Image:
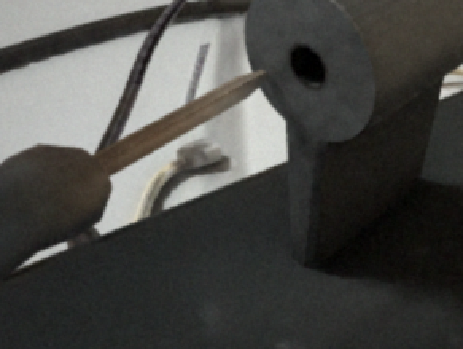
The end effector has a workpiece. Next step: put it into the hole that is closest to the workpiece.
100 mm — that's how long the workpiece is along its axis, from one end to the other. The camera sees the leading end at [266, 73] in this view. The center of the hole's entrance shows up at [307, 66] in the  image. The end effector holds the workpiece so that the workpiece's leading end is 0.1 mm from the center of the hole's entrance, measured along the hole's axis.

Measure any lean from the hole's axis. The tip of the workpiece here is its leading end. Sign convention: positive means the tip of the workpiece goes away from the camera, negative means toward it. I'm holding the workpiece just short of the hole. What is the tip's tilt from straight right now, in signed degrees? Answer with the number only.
-5.6
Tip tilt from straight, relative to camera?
5.6° toward the camera.
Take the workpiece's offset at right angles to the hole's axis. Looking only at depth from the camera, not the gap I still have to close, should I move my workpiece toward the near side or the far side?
Toward the near side.
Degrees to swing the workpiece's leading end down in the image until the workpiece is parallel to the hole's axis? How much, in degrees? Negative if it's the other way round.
2.6
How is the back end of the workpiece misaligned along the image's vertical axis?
Tilted down
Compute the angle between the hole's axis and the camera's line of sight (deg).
47.5
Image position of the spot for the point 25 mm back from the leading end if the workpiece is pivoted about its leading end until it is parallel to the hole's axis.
[157, 127]
